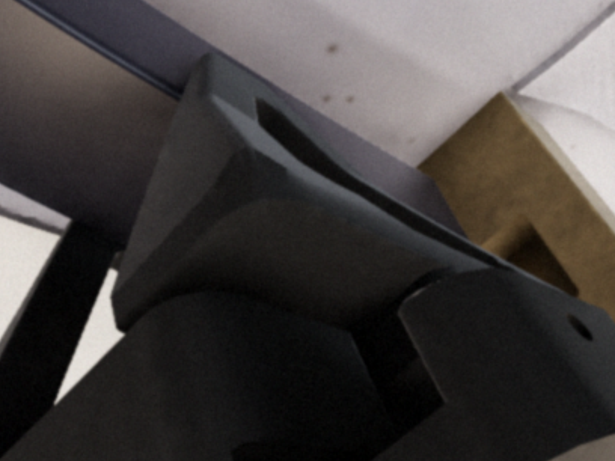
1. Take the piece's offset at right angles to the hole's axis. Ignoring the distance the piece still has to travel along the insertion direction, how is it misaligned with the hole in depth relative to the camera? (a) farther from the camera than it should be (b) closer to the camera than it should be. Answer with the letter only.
a
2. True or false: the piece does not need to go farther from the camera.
True
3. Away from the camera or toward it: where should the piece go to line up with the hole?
Toward it
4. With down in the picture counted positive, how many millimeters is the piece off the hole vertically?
-0.7 mm
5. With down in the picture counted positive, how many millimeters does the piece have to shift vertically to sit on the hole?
0.7 mm
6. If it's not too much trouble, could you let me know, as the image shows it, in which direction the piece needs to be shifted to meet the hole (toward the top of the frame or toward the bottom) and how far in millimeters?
Toward the bottom of the frame, 0.7 mm
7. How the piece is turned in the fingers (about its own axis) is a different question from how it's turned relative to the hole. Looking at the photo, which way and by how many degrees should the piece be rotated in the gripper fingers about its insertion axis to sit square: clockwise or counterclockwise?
counterclockwise, 2°
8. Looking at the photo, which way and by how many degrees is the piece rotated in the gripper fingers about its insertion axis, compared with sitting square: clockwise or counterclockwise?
clockwise, 2°
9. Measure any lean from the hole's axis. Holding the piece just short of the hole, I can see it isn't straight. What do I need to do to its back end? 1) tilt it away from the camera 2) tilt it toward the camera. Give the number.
2
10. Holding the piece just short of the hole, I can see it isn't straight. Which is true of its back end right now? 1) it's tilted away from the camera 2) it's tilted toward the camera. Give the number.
1
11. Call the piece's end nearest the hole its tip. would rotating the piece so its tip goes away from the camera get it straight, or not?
yes
